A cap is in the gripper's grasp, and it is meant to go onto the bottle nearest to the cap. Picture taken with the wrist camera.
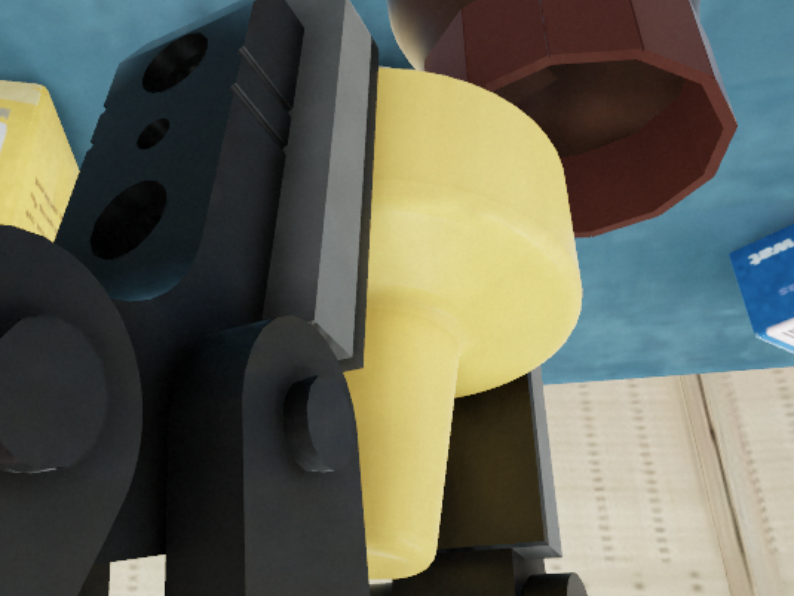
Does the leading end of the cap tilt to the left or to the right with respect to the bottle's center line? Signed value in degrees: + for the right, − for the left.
+1
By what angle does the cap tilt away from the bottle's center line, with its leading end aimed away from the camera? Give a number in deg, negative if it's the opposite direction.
+3
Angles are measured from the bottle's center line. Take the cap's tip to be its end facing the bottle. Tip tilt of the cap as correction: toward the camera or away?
As correction, the tip should be tilted 3° toward the camera.
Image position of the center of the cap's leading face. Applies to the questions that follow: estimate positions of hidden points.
(381, 202)
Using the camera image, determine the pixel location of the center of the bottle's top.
(574, 159)
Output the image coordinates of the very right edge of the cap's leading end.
(565, 188)
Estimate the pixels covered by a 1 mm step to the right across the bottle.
8.8
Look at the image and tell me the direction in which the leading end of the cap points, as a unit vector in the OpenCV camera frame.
[0.07, -0.79, 0.60]
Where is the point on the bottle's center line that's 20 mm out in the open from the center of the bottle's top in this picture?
(600, 307)
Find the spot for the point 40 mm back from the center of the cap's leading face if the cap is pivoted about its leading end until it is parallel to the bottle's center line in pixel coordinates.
(379, 574)
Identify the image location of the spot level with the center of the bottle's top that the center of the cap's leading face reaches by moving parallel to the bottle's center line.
(381, 157)
